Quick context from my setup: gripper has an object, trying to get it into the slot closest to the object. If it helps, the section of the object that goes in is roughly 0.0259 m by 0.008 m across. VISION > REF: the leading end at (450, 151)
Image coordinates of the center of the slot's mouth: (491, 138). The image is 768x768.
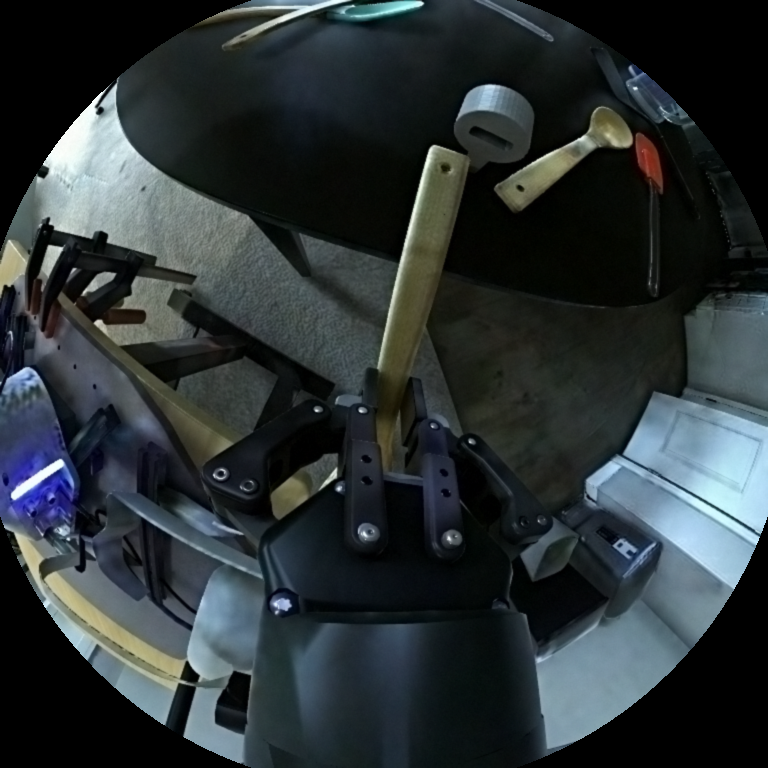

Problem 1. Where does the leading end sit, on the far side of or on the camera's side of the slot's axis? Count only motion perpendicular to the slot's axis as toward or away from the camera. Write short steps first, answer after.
Leading end at (450, 151), slot at (491, 138)
Gap along the axis ≈ 13.9 mm
Pushed straight in, it lands at (455, 138)
Its miss has a component of 11.3 px away from the camera
Scale that way ≈ 0.99 px/mm
Offset = 11.3 / 0.99 = 11.4 mm
Answer: Far side
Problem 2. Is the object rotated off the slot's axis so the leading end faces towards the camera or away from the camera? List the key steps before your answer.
If it were straight, the object would be seen about 49° from end-on
It's seen about 54° from end-on
Its back end leans 54 - 49 = 5° away from the camera, so its leading end points towards the camera
Answer: Towards
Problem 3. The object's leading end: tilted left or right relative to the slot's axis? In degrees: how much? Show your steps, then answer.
Leading end at (450, 151)
50 mm back along its center line: (432, 216)
If it were straight, that would be at (428, 211)
The difference has a component of 5.2 px right
At about 1.77 px/mm, that's 5.2 / 1.77 = 2.9 mm
Its back end leans asin(2.9 / 50) = 3° that way, so its leading end points left
Answer: Left, 3 deg
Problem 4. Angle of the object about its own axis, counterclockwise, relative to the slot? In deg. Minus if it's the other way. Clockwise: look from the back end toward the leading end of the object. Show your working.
Across its leading end, its midline runs from (431, 145) to (468, 158)
Matched to the slot, that would run from (431, 145) to (468, 158)
So it's rolled about 0°
Answer: 0
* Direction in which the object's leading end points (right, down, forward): [0.25, -0.94, -0.24]
